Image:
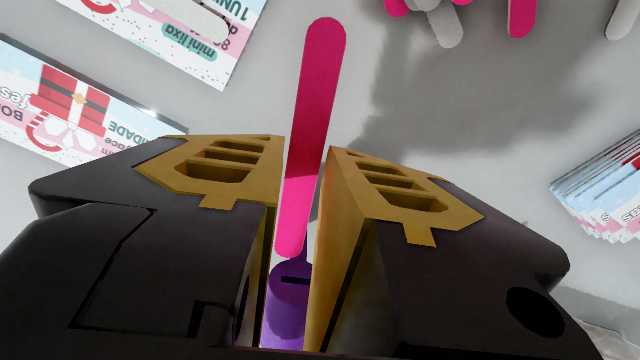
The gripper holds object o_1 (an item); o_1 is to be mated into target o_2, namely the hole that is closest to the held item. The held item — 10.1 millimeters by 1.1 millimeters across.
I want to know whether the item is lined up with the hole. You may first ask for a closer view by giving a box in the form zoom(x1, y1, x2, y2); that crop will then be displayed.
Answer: zoom(220, 180, 350, 310)
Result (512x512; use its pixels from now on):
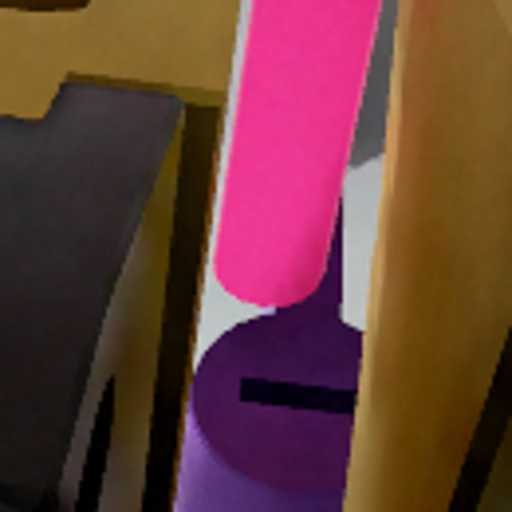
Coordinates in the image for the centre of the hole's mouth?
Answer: (303, 396)
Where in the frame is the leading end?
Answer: (261, 302)
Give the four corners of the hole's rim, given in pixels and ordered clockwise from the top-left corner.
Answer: (241, 376), (366, 392), (365, 416), (238, 401)
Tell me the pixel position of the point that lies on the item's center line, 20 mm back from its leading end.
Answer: (292, 135)
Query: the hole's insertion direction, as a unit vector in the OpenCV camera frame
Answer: [-0.19, 0.80, 0.57]
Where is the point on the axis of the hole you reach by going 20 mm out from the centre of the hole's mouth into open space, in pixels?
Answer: (338, 245)
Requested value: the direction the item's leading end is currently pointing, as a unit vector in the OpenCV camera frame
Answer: [-0.18, 0.82, 0.54]
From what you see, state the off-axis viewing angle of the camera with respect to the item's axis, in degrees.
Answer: 44
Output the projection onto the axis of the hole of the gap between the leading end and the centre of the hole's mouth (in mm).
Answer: 7
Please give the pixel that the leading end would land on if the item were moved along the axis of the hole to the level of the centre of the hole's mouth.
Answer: (252, 351)
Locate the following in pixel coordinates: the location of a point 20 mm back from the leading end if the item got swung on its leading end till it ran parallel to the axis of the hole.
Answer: (293, 140)
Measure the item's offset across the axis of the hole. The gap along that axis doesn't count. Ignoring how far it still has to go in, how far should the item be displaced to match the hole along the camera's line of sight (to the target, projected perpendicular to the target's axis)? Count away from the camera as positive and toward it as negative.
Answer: -4 mm
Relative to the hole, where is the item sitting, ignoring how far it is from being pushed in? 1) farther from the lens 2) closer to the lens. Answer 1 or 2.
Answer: 1
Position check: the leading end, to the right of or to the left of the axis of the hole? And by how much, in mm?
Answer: 6 mm left
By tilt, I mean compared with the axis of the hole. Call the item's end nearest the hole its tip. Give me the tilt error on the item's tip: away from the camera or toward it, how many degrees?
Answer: Toward the camera, 2°
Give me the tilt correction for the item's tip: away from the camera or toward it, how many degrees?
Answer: Away from the camera, 2°
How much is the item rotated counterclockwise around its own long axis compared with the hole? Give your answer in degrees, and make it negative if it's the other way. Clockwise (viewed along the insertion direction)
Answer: 0
